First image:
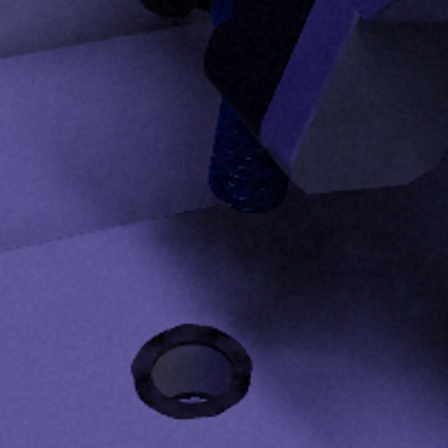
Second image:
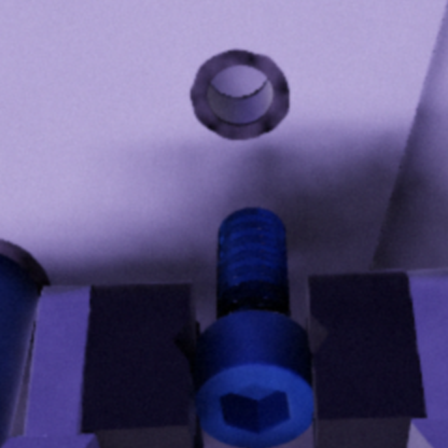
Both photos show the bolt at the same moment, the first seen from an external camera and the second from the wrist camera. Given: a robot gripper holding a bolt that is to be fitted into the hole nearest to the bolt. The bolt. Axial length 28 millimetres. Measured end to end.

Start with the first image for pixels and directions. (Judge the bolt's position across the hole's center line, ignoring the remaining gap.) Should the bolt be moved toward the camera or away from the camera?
toward the camera

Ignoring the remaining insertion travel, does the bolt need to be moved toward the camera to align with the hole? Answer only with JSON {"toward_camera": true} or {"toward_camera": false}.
{"toward_camera": true}

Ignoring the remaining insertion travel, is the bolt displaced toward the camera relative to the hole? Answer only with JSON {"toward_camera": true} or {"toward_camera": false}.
{"toward_camera": false}

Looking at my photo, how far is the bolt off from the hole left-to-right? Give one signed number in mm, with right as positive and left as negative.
+5.8 mm

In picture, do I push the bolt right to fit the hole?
No

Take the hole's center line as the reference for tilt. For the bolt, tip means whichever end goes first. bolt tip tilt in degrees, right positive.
-8

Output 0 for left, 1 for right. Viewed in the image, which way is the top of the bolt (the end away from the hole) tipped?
1

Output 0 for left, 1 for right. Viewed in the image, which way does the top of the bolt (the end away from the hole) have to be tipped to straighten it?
0
